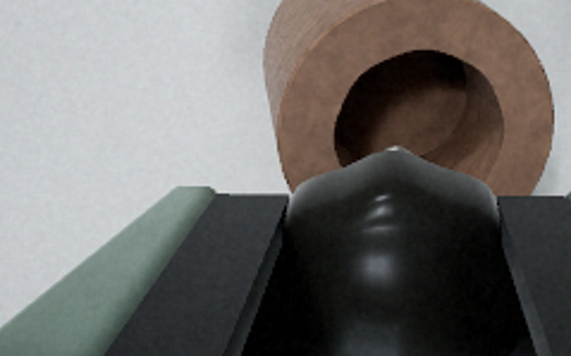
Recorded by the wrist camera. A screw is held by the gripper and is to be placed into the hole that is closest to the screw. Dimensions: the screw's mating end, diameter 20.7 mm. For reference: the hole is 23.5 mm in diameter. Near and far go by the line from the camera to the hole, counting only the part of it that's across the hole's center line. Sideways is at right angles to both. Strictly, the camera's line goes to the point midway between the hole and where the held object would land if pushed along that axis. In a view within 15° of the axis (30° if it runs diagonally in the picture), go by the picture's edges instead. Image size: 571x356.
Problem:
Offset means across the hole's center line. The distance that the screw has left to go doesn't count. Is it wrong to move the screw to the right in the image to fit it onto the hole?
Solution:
No
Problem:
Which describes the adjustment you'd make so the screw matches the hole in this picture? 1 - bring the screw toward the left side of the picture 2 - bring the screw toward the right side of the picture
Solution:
2
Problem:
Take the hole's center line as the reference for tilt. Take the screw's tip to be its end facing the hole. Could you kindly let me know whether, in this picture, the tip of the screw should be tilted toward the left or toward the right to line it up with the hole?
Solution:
The tip should be tilted toward the left.
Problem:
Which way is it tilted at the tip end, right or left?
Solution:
right
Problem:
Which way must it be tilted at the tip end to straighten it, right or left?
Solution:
left
